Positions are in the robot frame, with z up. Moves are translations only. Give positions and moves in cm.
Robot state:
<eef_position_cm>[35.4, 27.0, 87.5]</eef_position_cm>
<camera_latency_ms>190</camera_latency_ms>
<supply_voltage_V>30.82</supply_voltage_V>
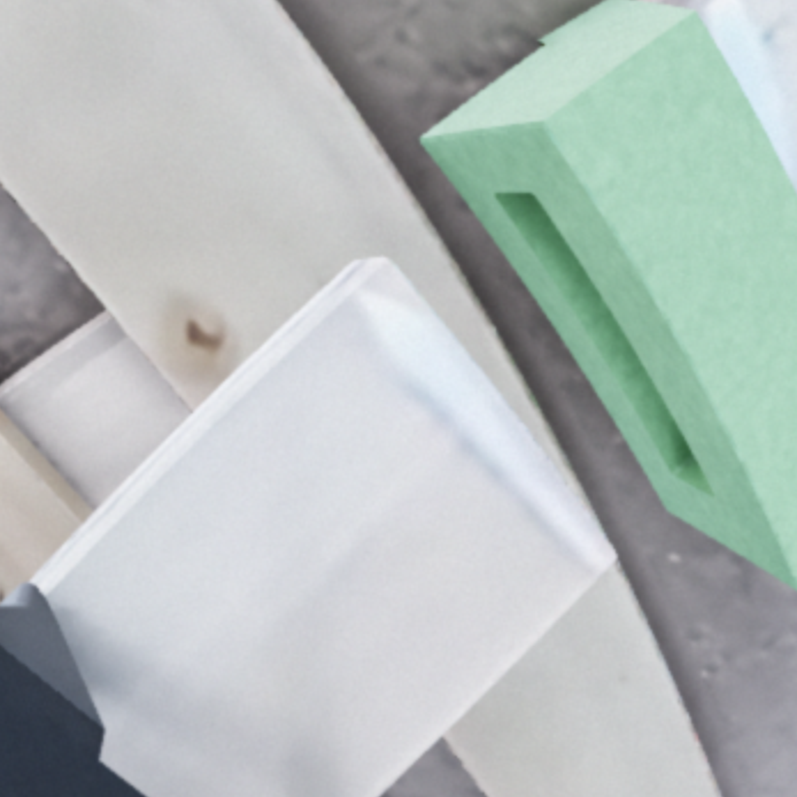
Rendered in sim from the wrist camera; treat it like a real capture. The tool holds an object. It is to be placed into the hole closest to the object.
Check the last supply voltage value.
30.82 V
